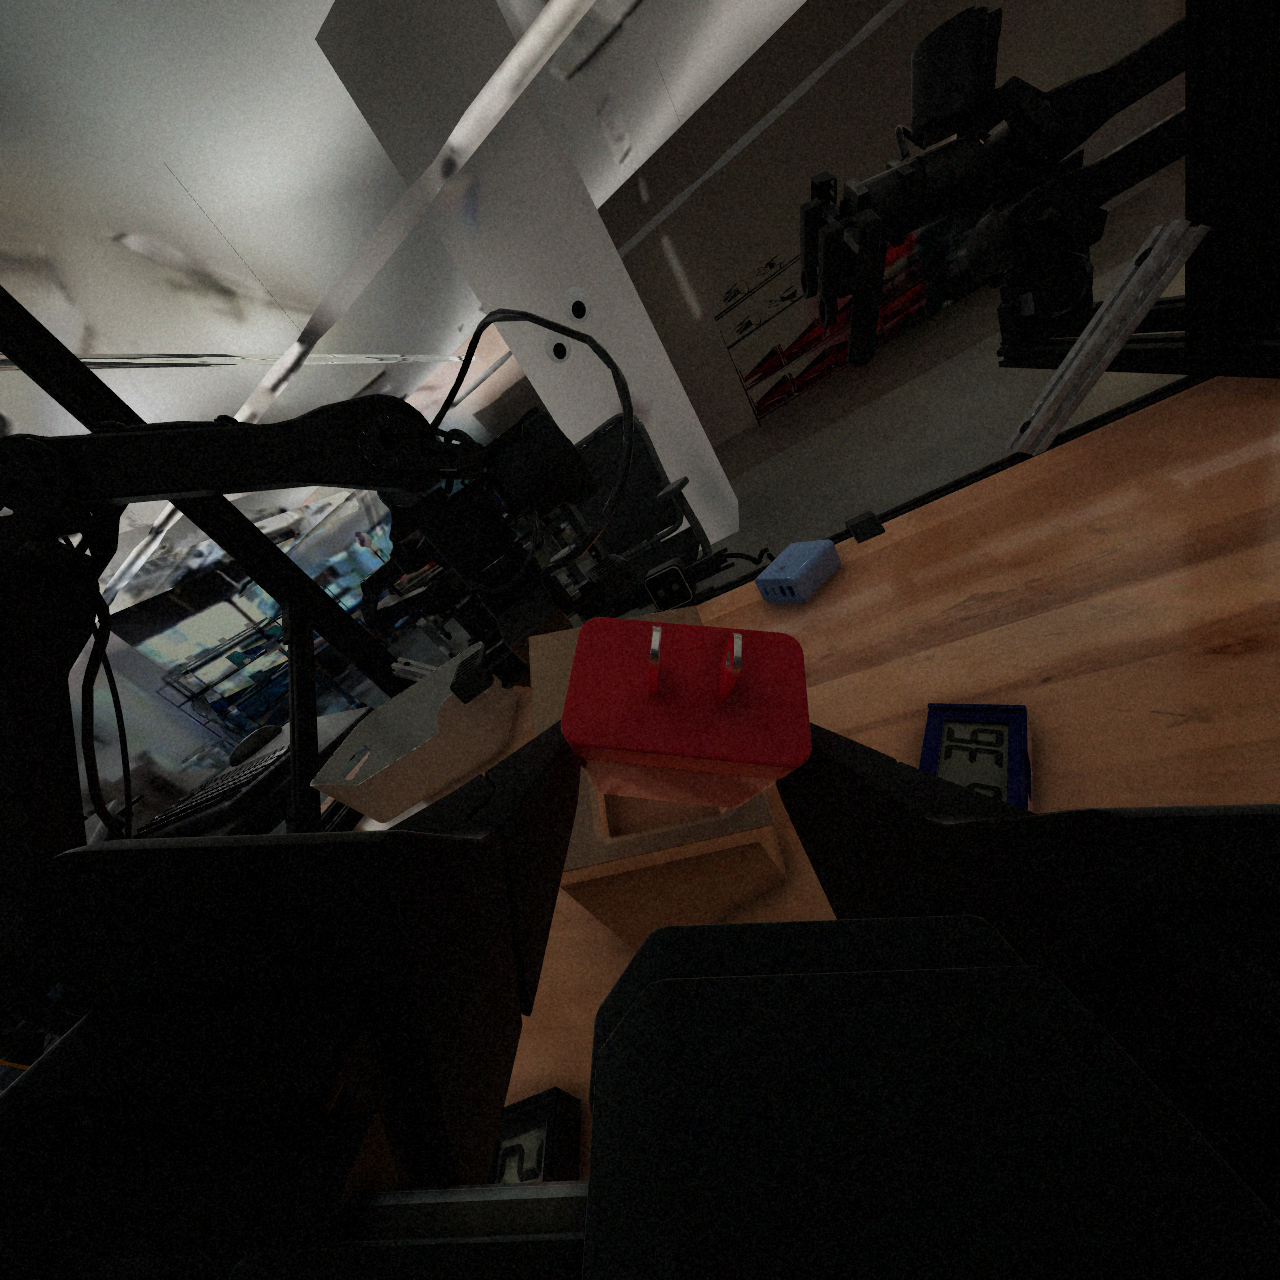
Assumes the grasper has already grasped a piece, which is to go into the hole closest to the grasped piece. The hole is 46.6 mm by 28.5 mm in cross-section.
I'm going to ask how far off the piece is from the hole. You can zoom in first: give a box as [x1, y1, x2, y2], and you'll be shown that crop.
[460, 570, 860, 970]
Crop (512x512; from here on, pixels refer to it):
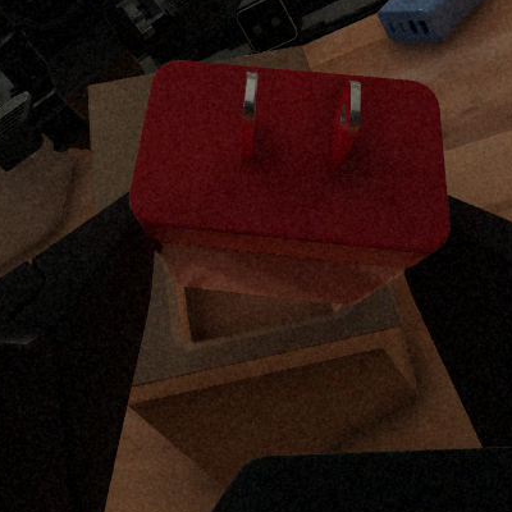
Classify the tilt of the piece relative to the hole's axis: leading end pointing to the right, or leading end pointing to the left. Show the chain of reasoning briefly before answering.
Leading end at [269, 236]
50 mm back along its center line: [287, 159]
If it were straight, that would be at [269, 128]
The difference has a component of 16.2 px to the right
At about 6.29 px/mm, that's 16.2 / 6.29 = 2.6 mm
Its tail end leans asin(2.6 / 50) = 3° that way, so its leading end points to the left
Answer: Left
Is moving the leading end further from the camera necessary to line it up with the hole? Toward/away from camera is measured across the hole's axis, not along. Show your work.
Leading end at [269, 236], hole at [255, 275]
Gap along the axis ≈ 35.0 mm
Pushed straight in, it lands at [269, 278]
Its miss has a component of 3.3 px nearer to the camera
Scale that way ≈ 3.49 px/mm
Offset = 3.3 / 3.49 = 0.9 mm
Answer: Yes
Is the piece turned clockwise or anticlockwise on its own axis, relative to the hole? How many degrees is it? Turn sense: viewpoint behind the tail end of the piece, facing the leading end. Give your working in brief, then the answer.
Across its leading end, its midline runs from [175, 226] to [365, 246]
Matched to the hole, that would run from [175, 255] to [360, 217]
So it's rolled about 17° clockwise
Answer: Clockwise, 17°
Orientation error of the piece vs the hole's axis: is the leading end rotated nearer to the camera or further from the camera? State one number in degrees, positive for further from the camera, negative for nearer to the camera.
6
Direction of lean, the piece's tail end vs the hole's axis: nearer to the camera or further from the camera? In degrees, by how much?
Nearer, 6°
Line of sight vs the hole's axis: 16°
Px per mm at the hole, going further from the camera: 3.5
